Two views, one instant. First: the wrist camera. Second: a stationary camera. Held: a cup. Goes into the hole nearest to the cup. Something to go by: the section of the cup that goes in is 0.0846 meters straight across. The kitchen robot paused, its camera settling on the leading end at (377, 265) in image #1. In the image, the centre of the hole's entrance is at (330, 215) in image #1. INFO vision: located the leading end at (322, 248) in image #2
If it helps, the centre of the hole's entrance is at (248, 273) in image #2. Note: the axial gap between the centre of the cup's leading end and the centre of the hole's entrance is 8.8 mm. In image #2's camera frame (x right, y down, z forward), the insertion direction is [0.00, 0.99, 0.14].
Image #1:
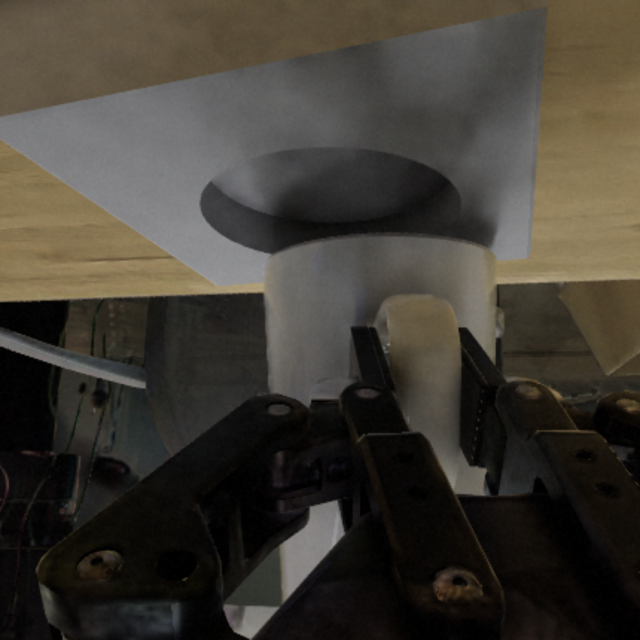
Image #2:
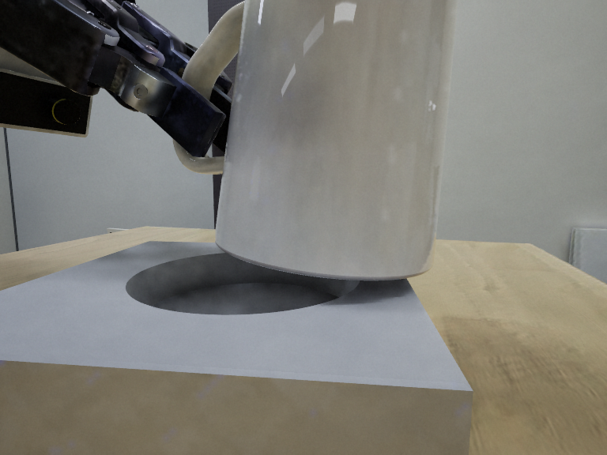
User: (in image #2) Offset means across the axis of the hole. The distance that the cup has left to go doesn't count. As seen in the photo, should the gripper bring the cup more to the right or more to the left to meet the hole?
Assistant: It should bring it more to the left.
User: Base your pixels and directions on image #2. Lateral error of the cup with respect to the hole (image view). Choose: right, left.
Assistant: Right
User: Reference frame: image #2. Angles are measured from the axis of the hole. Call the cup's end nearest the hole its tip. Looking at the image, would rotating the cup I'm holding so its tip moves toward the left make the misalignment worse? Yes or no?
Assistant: Yes
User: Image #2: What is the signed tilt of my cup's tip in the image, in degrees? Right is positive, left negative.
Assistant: -6°
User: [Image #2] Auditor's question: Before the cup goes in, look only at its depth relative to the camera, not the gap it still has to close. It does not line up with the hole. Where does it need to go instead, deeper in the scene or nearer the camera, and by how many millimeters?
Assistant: Nearer the camera, 5.5 mm
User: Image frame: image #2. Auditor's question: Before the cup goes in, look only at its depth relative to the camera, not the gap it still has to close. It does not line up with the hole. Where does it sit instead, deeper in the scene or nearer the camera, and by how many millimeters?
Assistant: Deeper in the scene, 5.5 mm
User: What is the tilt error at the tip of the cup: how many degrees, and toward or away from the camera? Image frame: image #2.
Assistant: 2° away from the camera
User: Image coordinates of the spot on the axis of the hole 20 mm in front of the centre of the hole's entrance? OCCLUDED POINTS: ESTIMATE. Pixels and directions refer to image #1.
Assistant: (329, 272)
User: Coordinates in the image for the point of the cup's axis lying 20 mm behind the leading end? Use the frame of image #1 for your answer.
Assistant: (378, 319)
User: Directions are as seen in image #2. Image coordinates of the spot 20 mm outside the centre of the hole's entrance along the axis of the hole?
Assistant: (247, 222)
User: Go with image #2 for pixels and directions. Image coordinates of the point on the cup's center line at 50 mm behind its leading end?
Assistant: (336, 119)
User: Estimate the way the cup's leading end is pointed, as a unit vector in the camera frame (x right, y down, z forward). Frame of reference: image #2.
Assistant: [-0.10, 0.98, 0.16]
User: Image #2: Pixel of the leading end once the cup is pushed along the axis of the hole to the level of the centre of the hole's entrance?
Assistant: (322, 269)
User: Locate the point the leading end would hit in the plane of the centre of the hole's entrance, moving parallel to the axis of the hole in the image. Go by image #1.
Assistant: (377, 243)
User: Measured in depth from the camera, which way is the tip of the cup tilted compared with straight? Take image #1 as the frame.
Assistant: Toward the camera
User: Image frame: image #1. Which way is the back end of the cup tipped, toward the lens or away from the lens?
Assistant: Away from the lens
